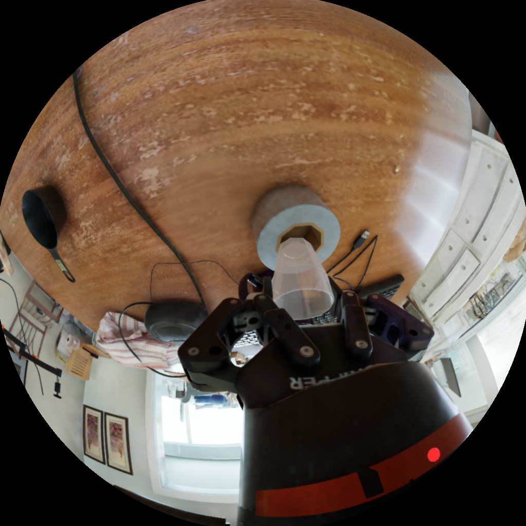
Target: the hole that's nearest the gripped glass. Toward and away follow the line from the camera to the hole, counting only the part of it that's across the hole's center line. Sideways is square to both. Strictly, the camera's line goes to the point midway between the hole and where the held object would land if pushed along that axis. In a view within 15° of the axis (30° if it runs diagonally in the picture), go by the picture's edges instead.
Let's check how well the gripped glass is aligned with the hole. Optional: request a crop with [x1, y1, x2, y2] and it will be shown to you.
[230, 200, 360, 330]
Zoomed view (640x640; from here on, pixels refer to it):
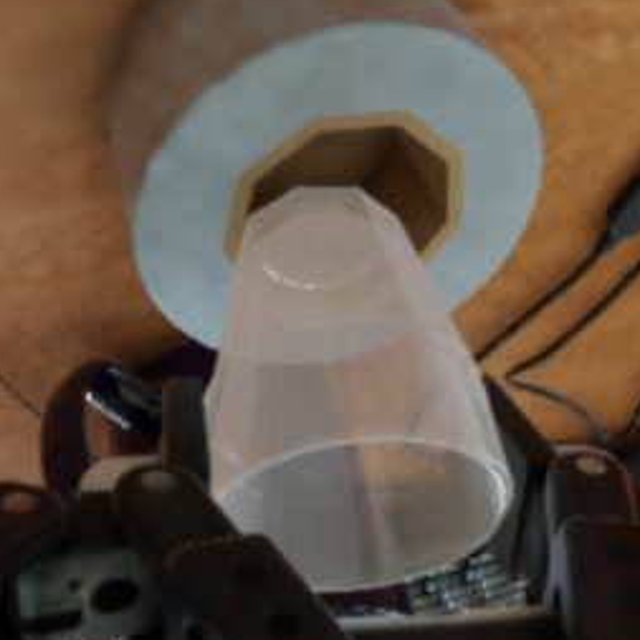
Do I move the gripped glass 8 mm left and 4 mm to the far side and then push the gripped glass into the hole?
Not yet. That move goes the wrong way. Swing the gripped glass's back end 9° right, pivoting on its leading end. Move the gripped glass 8 mm right and 4 mm to the far side. Then guide it straight in.
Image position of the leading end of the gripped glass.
(319, 245)
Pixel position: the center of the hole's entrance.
(348, 217)
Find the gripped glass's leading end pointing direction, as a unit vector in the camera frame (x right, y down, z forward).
[0.01, -0.74, 0.67]
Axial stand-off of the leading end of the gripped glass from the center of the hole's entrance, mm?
9 mm
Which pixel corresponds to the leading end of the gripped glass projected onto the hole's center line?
(360, 244)
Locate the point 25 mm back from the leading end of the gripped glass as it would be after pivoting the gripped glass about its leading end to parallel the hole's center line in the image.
(354, 333)
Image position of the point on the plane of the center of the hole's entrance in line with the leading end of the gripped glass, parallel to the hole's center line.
(308, 218)
